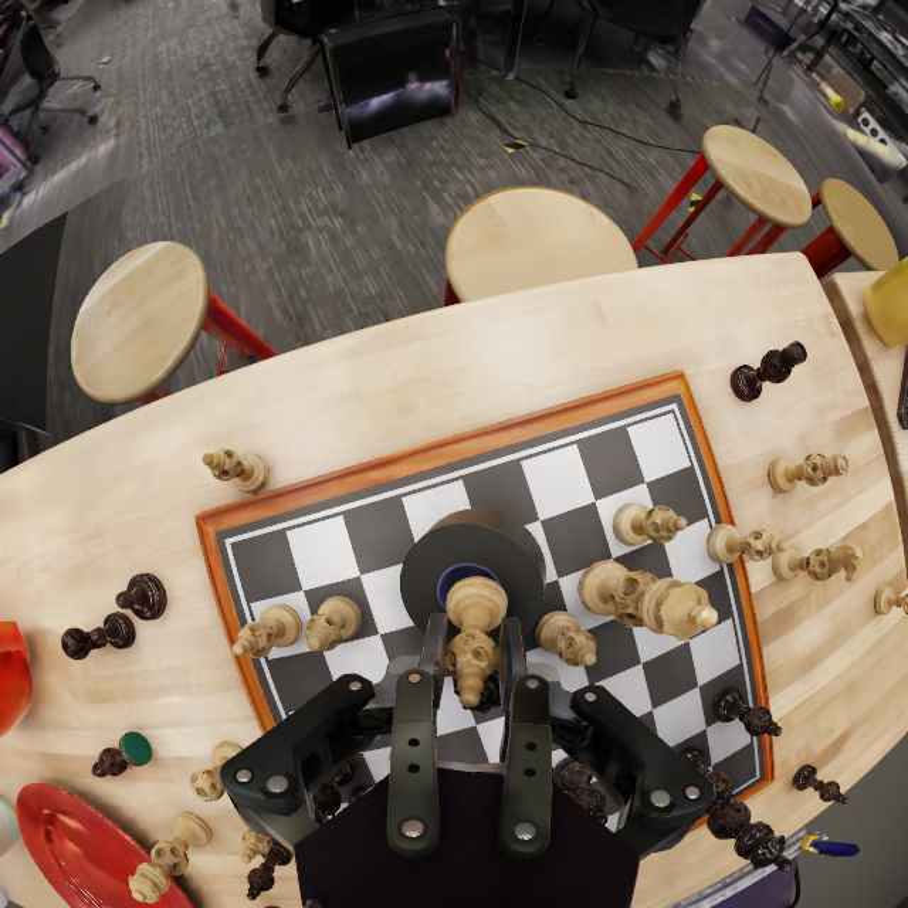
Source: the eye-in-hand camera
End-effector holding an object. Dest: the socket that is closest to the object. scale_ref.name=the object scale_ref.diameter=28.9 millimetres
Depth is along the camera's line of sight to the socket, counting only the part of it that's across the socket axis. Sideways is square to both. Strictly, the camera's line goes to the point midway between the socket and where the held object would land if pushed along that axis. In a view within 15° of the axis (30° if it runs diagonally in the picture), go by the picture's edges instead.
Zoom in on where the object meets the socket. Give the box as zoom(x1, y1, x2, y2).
zoom(390, 510, 600, 720)
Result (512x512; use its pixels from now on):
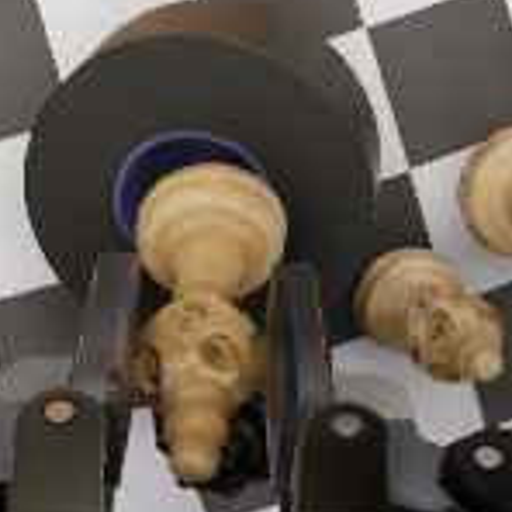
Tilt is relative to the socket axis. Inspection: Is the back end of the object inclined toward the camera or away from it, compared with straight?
The back end is inclined 4° away from the camera.
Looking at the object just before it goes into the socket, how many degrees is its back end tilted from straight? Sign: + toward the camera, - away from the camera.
-4°
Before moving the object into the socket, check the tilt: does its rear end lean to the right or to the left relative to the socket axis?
right
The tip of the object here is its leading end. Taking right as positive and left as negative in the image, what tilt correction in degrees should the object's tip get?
11°
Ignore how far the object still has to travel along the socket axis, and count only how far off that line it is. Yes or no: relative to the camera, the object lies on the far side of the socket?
No
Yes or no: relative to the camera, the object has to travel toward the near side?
No
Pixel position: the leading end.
[211, 222]
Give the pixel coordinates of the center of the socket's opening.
[193, 205]
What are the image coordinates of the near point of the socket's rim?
[221, 142]
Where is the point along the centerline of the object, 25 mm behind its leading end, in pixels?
[207, 299]
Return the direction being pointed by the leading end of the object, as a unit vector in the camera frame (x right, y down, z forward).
[0.07, -0.26, 0.96]
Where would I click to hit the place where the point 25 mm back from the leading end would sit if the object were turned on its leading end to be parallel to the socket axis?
[184, 282]
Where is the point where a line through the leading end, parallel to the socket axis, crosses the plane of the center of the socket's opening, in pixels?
[218, 207]
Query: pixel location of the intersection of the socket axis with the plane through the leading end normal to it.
[186, 220]
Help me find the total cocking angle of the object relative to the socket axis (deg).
12°
